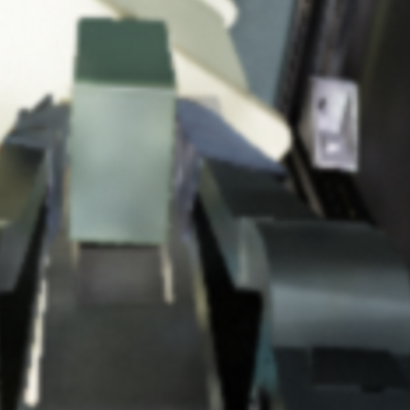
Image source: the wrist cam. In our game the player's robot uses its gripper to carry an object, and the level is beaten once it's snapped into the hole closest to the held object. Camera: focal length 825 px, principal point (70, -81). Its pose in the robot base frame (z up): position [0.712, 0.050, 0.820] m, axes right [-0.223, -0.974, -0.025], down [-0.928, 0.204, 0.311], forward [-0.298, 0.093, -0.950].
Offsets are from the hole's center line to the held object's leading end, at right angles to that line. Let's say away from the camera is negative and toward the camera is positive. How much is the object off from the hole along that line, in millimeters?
+6.9 mm
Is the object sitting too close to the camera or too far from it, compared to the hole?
Too close
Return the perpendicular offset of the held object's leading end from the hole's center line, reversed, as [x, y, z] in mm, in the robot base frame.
[-0.1, -0.7, -6.9]
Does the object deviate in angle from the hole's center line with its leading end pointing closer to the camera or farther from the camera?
closer
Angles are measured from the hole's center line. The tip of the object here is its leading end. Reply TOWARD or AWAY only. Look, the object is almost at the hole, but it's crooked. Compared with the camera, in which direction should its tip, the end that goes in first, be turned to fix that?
AWAY
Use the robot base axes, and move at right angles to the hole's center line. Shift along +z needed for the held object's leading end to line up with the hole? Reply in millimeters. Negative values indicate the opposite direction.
-6.9
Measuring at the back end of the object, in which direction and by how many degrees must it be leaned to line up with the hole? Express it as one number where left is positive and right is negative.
+3°
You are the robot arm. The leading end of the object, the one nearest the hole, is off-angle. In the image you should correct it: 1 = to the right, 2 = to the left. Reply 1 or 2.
1
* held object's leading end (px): (116, 196)
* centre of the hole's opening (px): (120, 243)
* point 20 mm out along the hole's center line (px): (118, 174)
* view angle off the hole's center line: 50°
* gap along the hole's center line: 19.0 mm
